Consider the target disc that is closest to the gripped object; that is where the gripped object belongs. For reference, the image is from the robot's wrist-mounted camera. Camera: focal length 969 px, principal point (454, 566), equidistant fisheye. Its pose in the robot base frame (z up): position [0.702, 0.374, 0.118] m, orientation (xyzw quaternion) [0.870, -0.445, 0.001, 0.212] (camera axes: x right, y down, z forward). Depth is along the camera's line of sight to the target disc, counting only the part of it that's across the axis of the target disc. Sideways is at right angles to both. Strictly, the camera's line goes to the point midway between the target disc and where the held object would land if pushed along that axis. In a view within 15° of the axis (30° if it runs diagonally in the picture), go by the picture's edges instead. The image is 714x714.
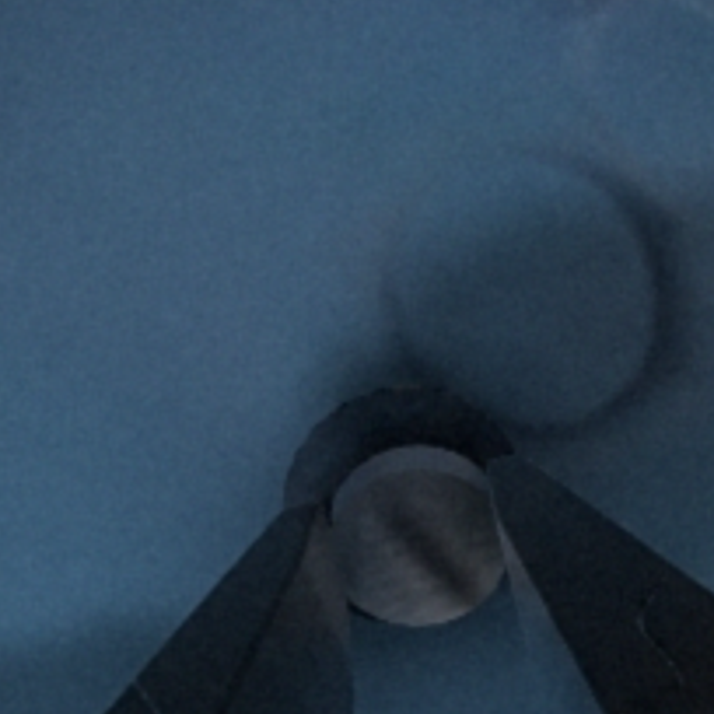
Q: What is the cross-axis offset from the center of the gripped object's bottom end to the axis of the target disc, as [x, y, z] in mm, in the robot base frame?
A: [-0.3, 0.3, 0.0]
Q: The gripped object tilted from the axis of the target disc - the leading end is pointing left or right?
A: Right
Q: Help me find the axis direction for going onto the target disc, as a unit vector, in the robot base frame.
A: [0.00, 0.00, -1.00]
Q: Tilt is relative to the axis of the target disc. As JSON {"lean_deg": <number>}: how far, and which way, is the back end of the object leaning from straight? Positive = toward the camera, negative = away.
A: {"lean_deg": -6}
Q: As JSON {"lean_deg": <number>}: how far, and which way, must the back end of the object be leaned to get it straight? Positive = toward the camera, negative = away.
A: {"lean_deg": 6}
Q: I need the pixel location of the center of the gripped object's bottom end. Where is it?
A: (417, 525)
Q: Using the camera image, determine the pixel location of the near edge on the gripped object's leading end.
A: (382, 452)
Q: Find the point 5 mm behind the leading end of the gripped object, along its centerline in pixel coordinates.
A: (418, 546)
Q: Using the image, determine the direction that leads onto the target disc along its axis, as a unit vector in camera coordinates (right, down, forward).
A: [-0.19, -0.37, 0.91]
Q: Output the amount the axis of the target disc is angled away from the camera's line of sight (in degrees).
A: 20°
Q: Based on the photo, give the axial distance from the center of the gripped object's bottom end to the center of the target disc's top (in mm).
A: 5.7 mm
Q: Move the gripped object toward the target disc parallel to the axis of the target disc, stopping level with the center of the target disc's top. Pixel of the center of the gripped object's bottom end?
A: (410, 509)
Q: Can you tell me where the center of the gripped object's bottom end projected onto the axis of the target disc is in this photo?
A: (413, 525)
